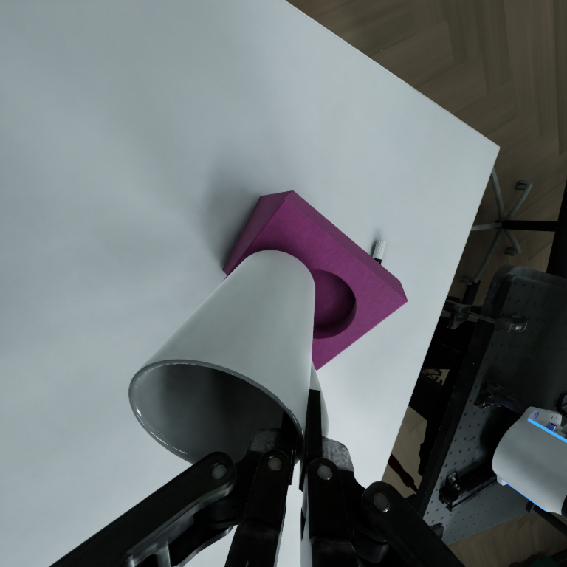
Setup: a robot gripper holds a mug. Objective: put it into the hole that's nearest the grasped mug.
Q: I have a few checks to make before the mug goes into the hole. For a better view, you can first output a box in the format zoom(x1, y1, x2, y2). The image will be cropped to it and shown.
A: zoom(80, 110, 400, 430)
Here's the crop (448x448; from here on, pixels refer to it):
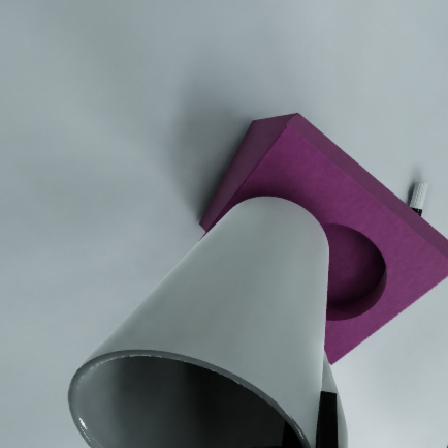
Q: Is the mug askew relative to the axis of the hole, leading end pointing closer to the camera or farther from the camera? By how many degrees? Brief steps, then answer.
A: Leading end at (272, 248)
50 mm back along its center line: (250, 298)
If it were straight, that would be at (249, 295)
The difference has a component of 3.1 px farther from the camera
At about 1.59 px/mm, that's 3.1 / 1.59 = 1.9 mm
Its rear end leans asin(1.9 / 50) = 2° that way, so its leading end points closer to the camera
Answer: 2° closer
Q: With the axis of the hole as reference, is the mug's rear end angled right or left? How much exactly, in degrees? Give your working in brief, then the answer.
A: Leading end at (272, 248)
50 mm back along its center line: (250, 298)
If it were straight, that would be at (249, 295)
The difference has a component of 1.8 px right
At about 1.99 px/mm, that's 1.8 / 1.99 = 0.9 mm
Its rear end leans asin(0.9 / 50) = 1° that way, so its leading end points left
Answer: 1° right
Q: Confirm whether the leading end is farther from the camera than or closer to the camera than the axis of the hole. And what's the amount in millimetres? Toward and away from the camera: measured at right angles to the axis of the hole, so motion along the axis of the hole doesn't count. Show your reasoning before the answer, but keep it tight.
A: Leading end at (272, 248), hole at (328, 274)
Gap along the axis ≈ 10.3 mm
Pushed straight in, it lands at (276, 241)
Its miss has a component of 15.2 px closer to the camera
Scale that way ≈ 1.34 px/mm
Offset = 15.2 / 1.34 = 11.3 mm
Answer: 11.3 mm closer
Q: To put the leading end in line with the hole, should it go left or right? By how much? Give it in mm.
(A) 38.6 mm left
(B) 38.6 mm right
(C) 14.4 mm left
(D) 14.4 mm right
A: B
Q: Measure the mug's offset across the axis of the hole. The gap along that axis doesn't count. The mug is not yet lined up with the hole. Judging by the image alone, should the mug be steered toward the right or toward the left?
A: Toward the right
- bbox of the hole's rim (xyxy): [273, 223, 386, 320]
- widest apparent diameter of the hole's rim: 114 px
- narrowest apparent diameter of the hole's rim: 96 px
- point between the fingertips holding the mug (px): (311, 409)
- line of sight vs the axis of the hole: 32°
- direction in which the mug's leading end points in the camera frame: [0.20, -0.49, 0.85]
